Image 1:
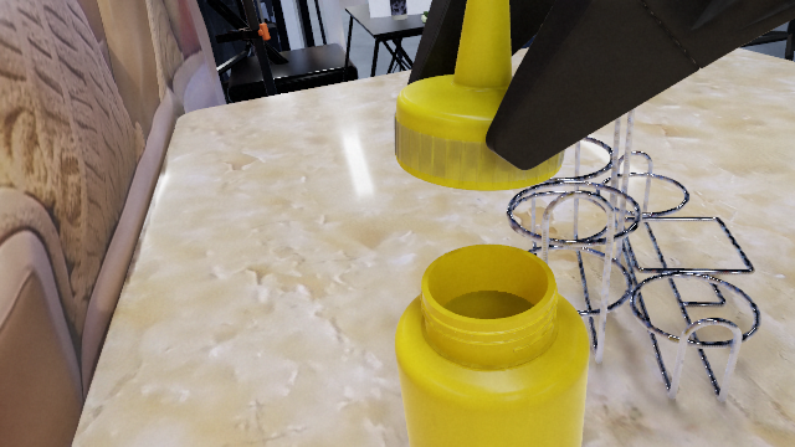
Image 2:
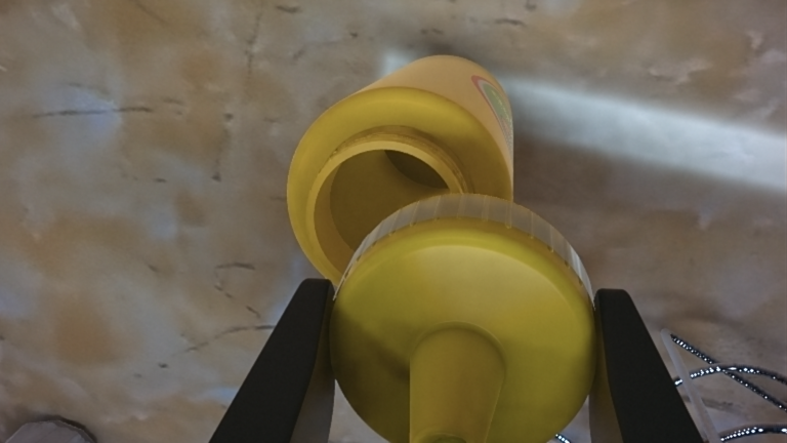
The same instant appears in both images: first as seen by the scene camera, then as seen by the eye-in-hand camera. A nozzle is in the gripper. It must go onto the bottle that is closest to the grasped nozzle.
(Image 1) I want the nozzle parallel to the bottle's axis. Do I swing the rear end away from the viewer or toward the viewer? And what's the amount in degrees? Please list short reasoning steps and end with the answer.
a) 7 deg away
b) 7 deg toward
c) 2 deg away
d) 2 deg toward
Leading end at (477, 156)
30 mm back along its center line: (486, 22)
If it were straight, that would be at (471, 23)
The difference has a component of 1.3 px away from the viewer
At about 0.97 px/mm, that's 1.3 / 0.97 = 1.3 mm
Its rear end leans asin(1.3 / 30) = 2° that way, so its leading end points toward the viewer
Final answer: d
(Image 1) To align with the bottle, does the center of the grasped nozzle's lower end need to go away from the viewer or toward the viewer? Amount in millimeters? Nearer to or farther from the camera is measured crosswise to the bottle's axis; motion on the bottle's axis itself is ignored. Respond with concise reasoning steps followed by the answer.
Image 1: leading end at (477, 156), bottle at (487, 279)
Image 2: leading end at (466, 308), bottle at (385, 221)
Let g be the gap along the axis, d the offset away from image 1's camera, and s the offset to the right in image 1
s ≈ -1.1 mm
In image 1 it looks 28.8 mm out along the axis: 0.8 g + 0.6 d = 28.8
In image 2 it looks 17.8 mm across the axis (right is positive): 1.0 d + 0.04 s = 17.8
Solving: g = 22.6 mm, d = 17.8 mm
Final answer: toward, 17.8 mm
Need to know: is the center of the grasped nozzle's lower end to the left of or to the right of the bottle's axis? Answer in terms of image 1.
left
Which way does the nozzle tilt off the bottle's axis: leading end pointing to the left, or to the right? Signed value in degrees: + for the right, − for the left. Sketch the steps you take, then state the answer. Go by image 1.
Leading end at (477, 156)
30 mm back along its center line: (486, 22)
If it were straight, that would be at (471, 23)
The difference has a component of 14.8 px to the right
At about 4.88 px/mm, that's 14.8 / 4.88 = 3.0 mm
Its rear end leans asin(3.0 / 30) = 6° that way, so its leading end points to the left
Final answer: -6
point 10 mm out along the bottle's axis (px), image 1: (485, 242)
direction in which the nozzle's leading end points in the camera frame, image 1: [0.01, 0.88, 0.48]
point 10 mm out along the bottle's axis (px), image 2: (376, 236)
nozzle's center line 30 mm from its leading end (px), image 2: (449, 423)
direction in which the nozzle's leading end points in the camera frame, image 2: [0.15, -0.36, 0.92]
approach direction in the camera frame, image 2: [0.14, -0.26, 0.95]
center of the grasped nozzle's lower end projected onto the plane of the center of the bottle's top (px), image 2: (472, 263)
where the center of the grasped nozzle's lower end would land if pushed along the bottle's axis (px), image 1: (480, 237)
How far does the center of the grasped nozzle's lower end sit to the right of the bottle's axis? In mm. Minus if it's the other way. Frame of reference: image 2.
17.8
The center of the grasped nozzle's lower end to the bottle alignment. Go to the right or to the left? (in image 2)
left
